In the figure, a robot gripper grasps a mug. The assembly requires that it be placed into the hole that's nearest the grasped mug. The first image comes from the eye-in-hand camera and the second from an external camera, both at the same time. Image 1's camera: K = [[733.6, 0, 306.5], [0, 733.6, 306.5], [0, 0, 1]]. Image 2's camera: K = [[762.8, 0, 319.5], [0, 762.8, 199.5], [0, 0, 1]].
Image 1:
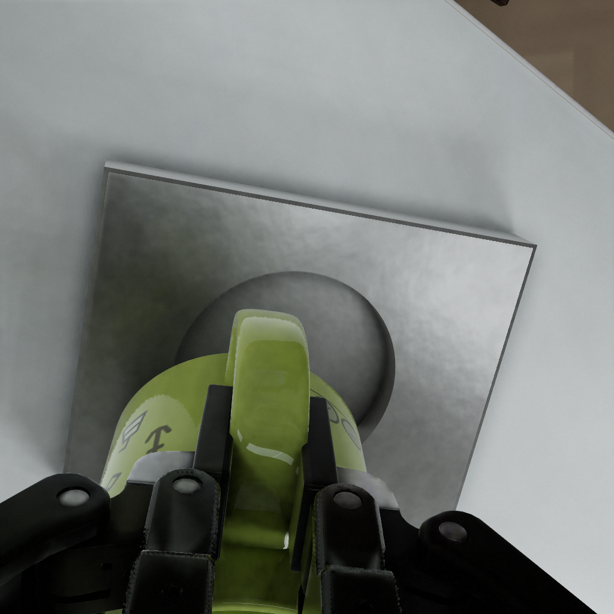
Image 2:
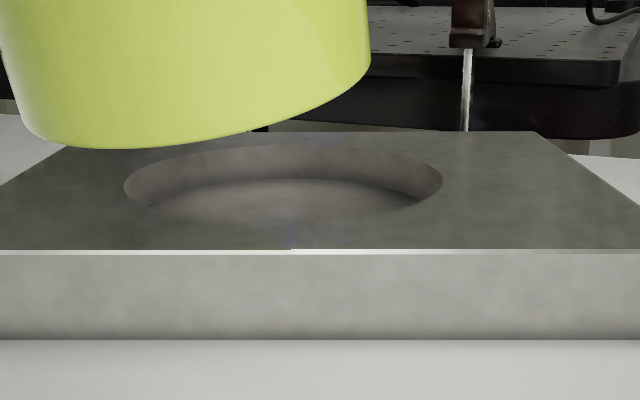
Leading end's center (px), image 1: [238, 455]
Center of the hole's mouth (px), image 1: [286, 381]
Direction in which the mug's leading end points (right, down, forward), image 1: [-0.05, -0.48, 0.88]
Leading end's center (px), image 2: [200, 79]
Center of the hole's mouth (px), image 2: [284, 176]
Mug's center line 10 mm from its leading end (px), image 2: [191, 39]
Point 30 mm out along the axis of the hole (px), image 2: [282, 65]
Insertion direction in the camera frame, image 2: [0.01, 0.96, 0.27]
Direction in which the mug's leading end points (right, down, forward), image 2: [0.13, 0.88, 0.45]
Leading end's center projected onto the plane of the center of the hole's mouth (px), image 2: [205, 192]
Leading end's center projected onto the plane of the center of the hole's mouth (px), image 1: [228, 417]
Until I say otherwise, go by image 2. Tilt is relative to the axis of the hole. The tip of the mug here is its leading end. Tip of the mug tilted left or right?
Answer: Right
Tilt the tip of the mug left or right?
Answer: Left
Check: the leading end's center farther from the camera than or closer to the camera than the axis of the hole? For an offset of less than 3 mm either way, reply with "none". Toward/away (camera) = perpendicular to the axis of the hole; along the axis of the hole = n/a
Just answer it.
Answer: Closer
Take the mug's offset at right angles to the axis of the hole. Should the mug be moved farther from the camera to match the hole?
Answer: Yes
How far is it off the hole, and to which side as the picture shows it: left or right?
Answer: 20.9 mm to the left
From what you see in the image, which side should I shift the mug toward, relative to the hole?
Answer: The right
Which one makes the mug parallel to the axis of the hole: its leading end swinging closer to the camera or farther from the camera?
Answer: Closer
